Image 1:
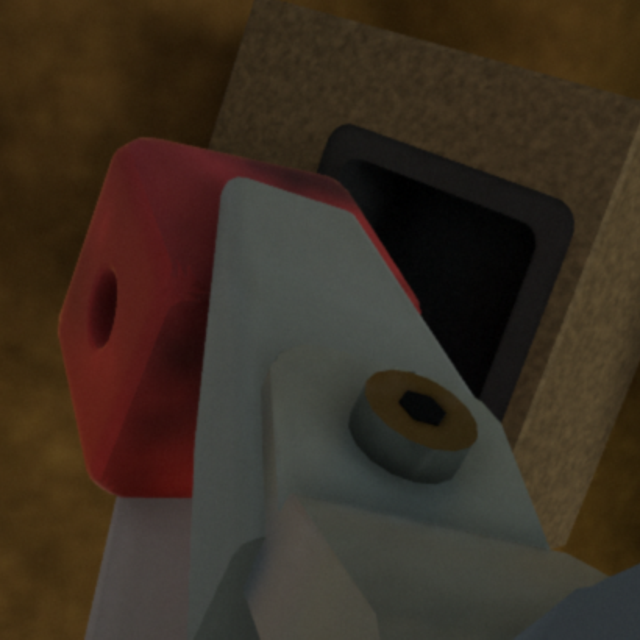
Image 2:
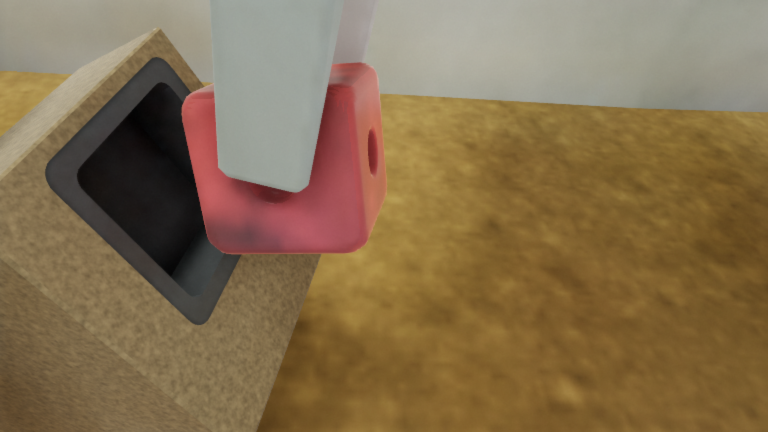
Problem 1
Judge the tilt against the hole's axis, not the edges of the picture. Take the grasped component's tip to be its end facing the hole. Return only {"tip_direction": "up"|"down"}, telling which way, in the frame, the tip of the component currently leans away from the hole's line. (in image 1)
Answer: {"tip_direction": "down"}
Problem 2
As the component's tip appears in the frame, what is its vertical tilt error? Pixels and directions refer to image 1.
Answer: Tip tilted down
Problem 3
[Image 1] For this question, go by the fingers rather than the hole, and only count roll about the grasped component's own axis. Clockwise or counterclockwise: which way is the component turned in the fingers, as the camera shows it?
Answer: clockwise
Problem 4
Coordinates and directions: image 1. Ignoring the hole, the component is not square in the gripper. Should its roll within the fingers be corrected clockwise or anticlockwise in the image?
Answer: Anticlockwise
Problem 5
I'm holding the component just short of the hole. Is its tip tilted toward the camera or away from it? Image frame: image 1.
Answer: Toward the camera.
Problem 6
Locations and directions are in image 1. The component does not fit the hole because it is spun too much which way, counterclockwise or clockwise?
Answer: clockwise
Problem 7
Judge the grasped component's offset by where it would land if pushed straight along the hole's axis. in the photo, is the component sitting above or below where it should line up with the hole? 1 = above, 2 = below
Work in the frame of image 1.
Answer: 2
